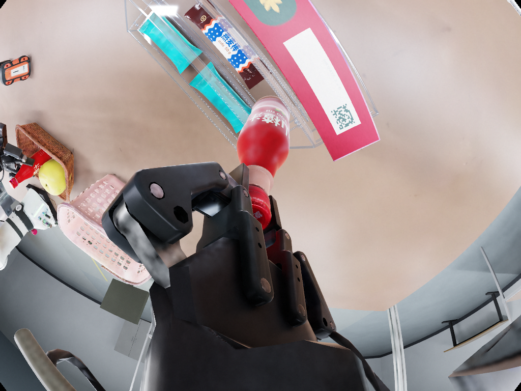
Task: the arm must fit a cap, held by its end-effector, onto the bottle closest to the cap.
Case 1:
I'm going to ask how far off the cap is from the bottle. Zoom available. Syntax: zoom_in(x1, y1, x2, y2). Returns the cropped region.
zoom_in(190, 160, 290, 260)
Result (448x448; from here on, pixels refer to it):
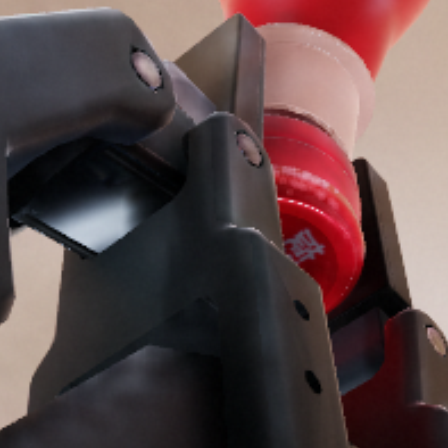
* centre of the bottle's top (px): (275, 163)
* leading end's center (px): (267, 190)
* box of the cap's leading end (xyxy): [177, 112, 356, 260]
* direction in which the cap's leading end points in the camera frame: [-0.03, -0.55, 0.84]
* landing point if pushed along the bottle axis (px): (271, 174)
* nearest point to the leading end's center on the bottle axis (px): (271, 178)
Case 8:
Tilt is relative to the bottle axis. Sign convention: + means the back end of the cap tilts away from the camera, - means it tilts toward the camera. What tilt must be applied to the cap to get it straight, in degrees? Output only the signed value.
+8.5
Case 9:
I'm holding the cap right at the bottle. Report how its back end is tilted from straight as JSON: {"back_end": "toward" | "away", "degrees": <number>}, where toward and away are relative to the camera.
{"back_end": "toward", "degrees": 8.5}
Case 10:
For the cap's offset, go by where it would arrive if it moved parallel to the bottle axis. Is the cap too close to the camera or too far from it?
Too far
